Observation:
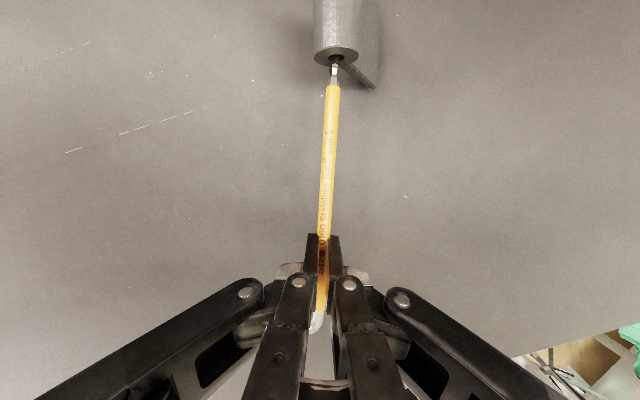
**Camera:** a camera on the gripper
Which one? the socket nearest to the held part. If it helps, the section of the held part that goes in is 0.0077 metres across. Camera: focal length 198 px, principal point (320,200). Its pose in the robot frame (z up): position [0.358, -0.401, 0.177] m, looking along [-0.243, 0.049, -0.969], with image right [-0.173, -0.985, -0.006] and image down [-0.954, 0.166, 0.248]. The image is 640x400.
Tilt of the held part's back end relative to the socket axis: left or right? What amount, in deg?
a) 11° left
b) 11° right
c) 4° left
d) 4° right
c

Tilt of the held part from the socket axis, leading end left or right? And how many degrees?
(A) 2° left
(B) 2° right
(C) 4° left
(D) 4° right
D

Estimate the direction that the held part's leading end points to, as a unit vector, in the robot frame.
[0.96, -0.23, -0.13]

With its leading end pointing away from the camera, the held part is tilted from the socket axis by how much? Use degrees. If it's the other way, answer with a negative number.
8

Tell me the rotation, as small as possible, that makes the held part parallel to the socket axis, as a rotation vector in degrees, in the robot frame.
[-1, -7, 4]

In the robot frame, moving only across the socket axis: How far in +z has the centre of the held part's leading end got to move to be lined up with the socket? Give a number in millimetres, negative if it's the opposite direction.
2

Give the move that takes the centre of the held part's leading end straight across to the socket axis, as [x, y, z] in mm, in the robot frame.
[-0.1, -0.5, 2.0]
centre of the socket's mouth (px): (336,58)
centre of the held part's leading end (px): (334,65)
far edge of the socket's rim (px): (336,61)
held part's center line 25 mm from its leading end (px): (331,113)
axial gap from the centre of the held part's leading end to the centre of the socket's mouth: 3 mm
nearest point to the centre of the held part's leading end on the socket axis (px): (336,63)
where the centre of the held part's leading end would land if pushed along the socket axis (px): (334,59)
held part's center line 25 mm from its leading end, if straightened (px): (334,115)
